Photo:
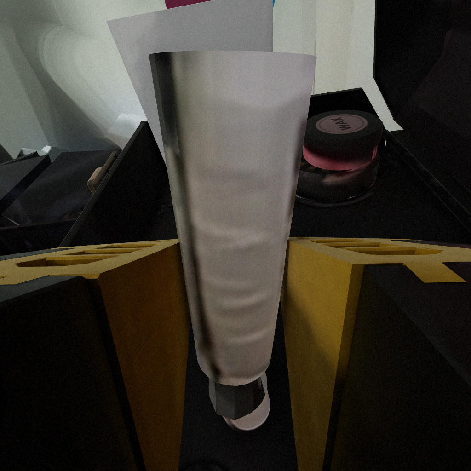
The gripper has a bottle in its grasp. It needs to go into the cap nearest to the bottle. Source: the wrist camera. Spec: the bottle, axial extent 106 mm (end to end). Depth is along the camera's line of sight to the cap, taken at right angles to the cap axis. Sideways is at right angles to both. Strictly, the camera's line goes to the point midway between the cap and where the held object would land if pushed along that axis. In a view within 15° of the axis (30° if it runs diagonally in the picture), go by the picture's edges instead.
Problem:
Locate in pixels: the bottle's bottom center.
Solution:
(233, 396)
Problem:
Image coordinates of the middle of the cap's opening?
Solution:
(237, 383)
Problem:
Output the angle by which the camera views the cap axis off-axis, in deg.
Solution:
23 deg
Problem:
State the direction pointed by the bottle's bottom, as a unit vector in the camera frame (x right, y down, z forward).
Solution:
[0.00, 0.88, 0.47]
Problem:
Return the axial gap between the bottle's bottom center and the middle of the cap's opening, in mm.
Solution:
6.5 mm
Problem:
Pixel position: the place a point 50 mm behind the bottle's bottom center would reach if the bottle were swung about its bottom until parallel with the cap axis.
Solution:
(203, 320)
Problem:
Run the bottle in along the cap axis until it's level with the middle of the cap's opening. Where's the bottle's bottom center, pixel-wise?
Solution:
(236, 402)
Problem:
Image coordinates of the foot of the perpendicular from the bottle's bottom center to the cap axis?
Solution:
(235, 376)
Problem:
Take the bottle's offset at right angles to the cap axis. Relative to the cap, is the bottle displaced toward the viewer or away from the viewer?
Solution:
Toward the viewer
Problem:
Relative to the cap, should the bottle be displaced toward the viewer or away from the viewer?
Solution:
Away from the viewer
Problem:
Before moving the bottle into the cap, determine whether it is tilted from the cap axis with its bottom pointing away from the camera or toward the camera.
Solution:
toward
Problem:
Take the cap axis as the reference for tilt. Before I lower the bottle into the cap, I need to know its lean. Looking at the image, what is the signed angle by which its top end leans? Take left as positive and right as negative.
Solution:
-13°
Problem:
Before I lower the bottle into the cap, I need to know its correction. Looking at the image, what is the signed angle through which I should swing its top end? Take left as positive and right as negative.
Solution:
13°
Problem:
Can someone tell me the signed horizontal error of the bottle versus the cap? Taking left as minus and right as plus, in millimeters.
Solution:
-3.1 mm
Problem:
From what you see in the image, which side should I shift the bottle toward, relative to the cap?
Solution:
The right
